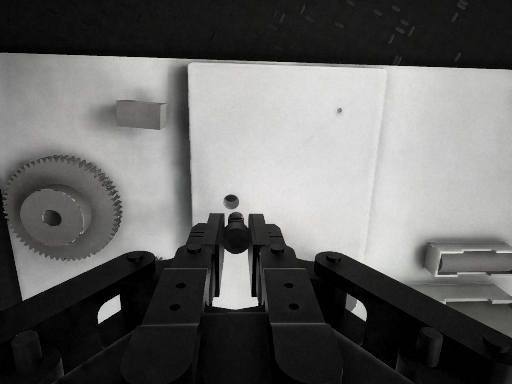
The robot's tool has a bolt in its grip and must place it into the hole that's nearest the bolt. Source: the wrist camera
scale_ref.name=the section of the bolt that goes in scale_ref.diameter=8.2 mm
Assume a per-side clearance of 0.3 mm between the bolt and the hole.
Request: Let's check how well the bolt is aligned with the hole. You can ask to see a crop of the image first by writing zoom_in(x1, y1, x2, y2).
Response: zoom_in(180, 160, 280, 260)
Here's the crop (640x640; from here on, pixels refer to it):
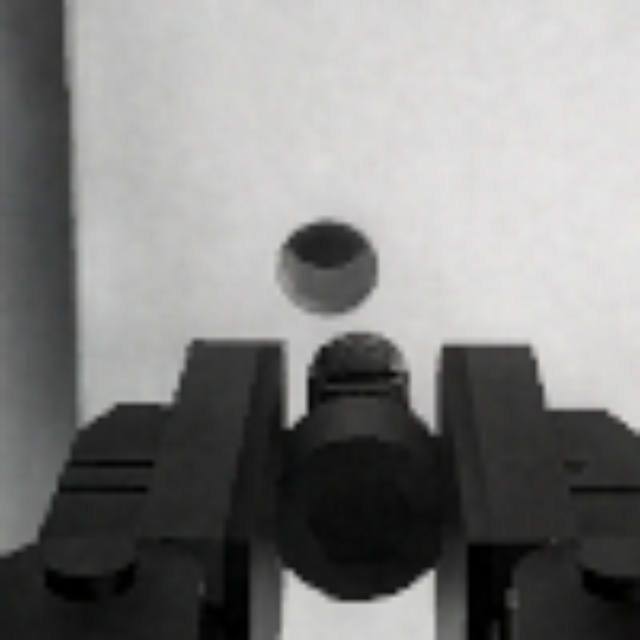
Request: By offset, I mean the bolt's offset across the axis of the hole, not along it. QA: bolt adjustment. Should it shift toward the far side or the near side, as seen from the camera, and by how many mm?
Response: Near side, 3.2 mm
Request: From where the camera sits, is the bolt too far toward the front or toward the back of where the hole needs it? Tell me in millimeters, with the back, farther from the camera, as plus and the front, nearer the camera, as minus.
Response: +3.2 mm
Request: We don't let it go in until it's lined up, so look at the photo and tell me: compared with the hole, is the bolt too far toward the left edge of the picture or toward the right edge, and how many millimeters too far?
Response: Toward the right edge, 2.7 mm
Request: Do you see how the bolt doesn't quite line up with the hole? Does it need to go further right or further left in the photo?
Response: It needs to go further left.
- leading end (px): (358, 377)
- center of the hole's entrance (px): (326, 269)
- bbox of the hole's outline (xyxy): [276, 221, 376, 316]
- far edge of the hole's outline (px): (327, 316)
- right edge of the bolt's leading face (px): (408, 376)
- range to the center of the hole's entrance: 19.6 cm
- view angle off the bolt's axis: 21°
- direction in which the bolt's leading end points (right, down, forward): [-0.06, -0.28, 0.96]
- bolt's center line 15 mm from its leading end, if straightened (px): (360, 448)
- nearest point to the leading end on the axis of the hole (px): (325, 340)
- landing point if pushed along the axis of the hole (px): (356, 302)
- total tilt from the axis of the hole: 0°
